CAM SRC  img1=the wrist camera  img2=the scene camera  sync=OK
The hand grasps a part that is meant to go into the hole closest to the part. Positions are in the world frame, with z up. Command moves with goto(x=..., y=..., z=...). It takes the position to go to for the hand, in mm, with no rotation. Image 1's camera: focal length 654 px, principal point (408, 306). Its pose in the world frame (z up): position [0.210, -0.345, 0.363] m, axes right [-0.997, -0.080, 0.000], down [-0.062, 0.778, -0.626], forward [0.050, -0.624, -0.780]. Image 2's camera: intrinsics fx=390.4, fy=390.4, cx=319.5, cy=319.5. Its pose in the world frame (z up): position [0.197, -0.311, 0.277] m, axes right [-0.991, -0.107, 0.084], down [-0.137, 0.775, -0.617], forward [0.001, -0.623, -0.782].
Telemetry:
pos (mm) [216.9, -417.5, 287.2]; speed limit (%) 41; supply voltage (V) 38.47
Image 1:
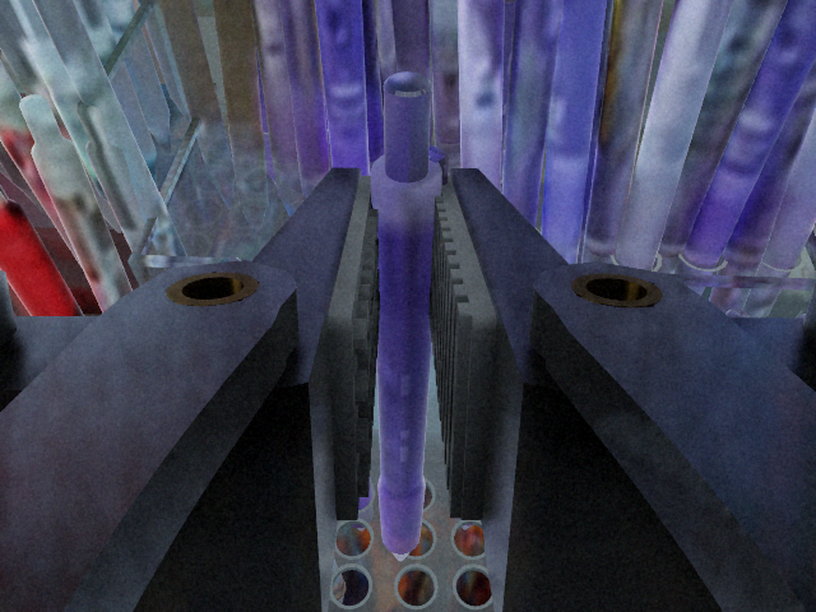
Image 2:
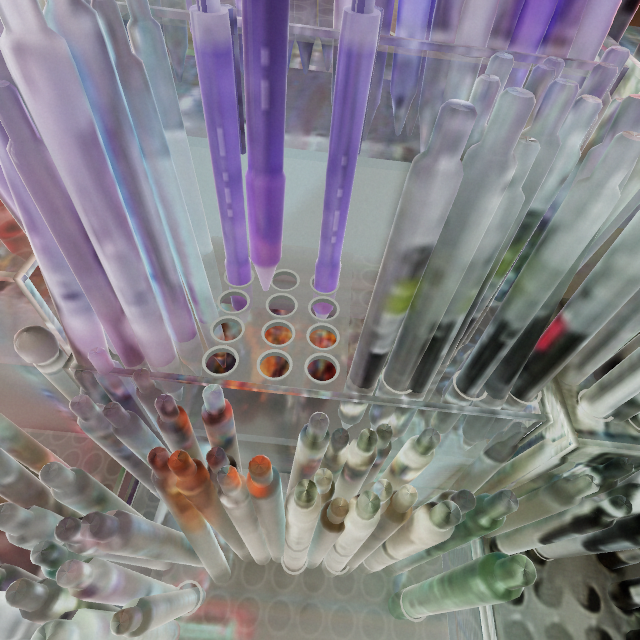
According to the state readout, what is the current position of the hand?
[216.9, -417.5, 287.2]
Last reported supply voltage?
38.47 V
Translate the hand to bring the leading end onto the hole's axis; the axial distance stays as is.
goto(x=212.2, y=-417.1, z=287.2)
